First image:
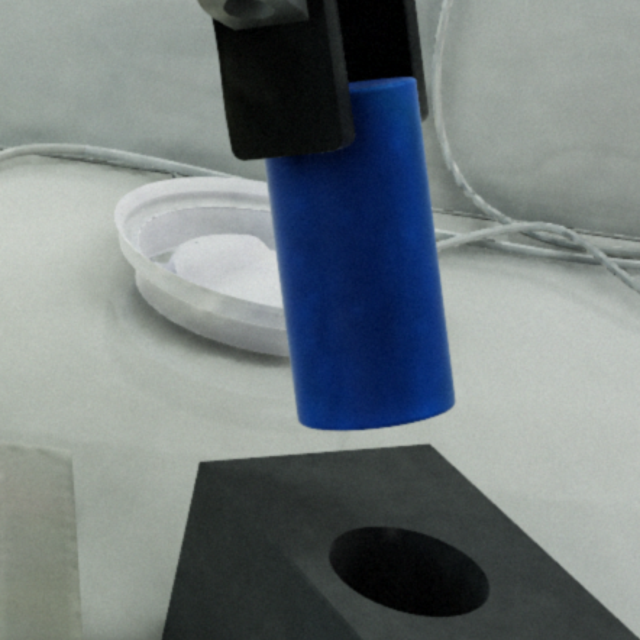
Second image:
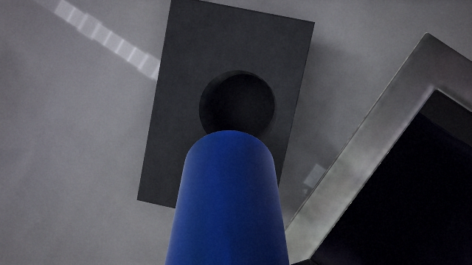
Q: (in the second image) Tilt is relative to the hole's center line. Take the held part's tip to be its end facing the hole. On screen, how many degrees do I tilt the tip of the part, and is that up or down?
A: 24°, down
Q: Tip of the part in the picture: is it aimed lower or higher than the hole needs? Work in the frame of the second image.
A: higher
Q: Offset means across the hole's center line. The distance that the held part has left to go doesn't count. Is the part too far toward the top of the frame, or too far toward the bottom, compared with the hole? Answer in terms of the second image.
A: Too far toward the bottom
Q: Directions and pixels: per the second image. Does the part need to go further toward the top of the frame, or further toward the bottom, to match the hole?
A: Further toward the top
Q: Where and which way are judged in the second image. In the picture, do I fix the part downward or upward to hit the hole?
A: Fix it upward in the picture.
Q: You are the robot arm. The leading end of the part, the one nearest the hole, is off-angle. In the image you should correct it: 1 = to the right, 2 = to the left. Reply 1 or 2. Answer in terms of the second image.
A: 1
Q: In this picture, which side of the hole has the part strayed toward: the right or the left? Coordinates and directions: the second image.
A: It has strayed toward the left.
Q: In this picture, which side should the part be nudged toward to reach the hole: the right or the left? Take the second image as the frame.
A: It should be nudged toward the right.
